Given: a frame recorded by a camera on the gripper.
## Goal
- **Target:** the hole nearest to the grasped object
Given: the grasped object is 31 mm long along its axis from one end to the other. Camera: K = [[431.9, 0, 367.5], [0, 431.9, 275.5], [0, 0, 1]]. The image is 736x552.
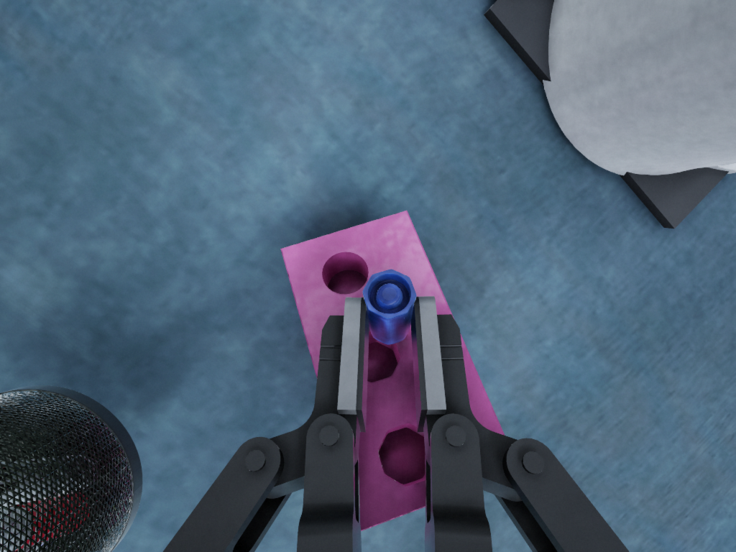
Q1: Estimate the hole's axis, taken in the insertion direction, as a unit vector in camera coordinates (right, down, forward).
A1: [0.03, 0.40, 0.91]

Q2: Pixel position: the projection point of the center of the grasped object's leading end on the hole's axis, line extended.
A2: [372, 346]

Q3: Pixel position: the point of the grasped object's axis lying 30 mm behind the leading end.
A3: [389, 294]

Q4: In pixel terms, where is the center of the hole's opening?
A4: [373, 355]

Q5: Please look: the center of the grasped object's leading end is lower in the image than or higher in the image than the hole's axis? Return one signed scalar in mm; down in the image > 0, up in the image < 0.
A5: -8

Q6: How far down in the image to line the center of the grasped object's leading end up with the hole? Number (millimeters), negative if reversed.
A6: 8

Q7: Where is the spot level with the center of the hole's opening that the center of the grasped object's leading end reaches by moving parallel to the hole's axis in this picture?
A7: [389, 334]

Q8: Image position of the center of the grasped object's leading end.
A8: [389, 324]

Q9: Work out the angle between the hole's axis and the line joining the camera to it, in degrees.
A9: 13°

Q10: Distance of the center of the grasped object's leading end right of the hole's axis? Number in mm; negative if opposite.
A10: 6

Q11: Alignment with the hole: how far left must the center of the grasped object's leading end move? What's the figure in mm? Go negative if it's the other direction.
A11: 6

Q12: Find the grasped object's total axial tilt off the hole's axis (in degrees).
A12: 1°
